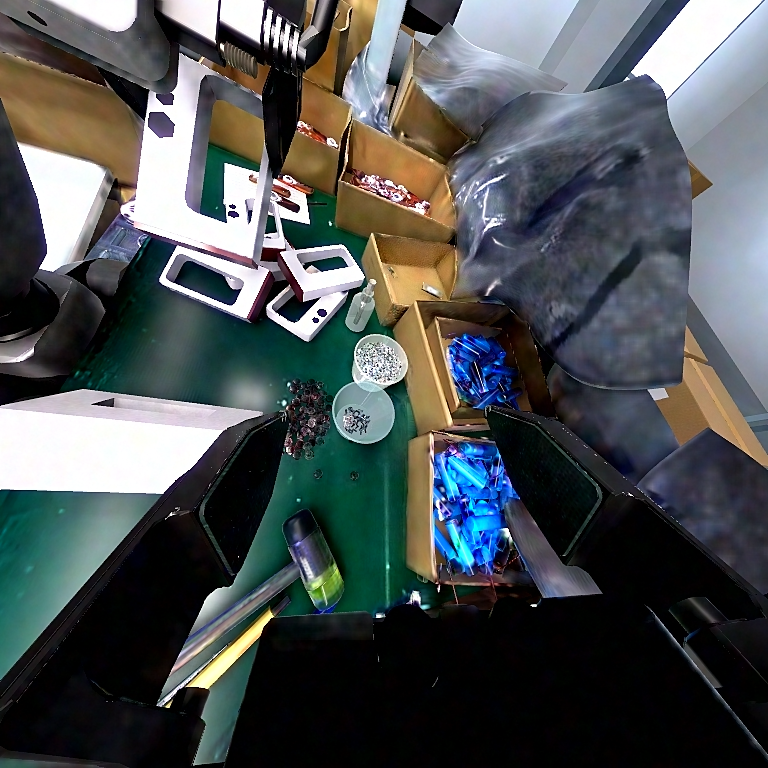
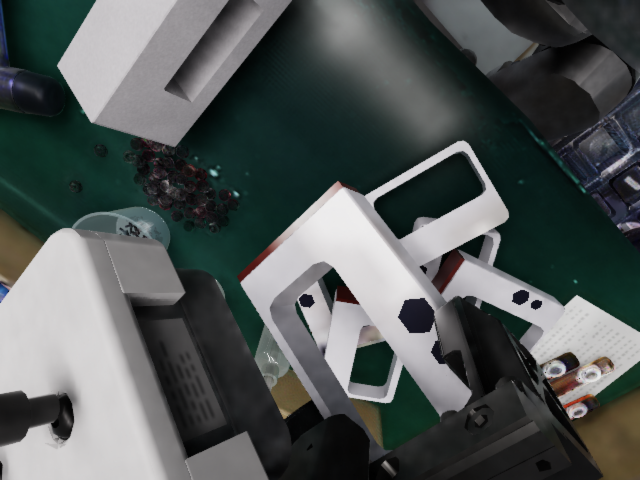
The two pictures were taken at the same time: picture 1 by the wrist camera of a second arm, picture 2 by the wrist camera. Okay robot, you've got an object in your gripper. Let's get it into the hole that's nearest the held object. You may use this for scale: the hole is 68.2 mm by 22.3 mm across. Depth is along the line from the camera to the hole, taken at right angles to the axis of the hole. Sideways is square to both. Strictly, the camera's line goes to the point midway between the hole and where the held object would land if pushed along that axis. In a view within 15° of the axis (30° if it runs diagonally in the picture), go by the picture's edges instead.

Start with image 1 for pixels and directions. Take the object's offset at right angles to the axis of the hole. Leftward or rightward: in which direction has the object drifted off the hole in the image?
Rightward
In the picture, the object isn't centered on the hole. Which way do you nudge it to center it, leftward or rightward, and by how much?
Leftward, 11.8 mm
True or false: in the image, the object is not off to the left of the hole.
True
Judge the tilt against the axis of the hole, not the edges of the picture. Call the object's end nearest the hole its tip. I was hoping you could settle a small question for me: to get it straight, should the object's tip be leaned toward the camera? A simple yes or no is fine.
Yes
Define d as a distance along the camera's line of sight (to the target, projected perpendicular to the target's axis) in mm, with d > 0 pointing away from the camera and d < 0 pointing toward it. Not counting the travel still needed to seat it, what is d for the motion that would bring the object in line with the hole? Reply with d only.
20.9
